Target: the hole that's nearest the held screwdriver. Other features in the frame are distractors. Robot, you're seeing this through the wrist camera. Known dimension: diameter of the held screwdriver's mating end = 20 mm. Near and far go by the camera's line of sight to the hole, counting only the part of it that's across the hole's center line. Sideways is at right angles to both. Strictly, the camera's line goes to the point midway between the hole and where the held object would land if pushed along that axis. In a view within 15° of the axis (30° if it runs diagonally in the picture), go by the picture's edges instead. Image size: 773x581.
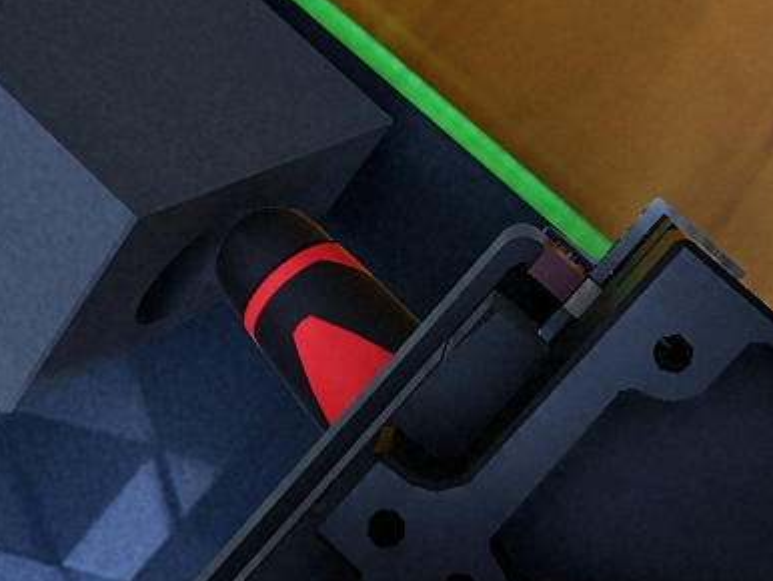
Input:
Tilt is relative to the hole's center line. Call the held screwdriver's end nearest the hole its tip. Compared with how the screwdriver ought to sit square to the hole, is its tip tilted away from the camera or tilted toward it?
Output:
Away from the camera

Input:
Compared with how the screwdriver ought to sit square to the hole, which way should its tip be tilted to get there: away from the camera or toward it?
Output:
Toward it

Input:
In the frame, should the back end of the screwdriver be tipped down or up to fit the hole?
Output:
up

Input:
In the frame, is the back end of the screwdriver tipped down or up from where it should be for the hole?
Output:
down

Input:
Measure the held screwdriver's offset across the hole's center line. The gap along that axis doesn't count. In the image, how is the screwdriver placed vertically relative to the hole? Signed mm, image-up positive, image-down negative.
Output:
+8.9 mm

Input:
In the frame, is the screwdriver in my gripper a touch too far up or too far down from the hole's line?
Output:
up

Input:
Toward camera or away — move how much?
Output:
6.3 mm away from the camera.

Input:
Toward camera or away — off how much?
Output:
6.3 mm toward the camera.
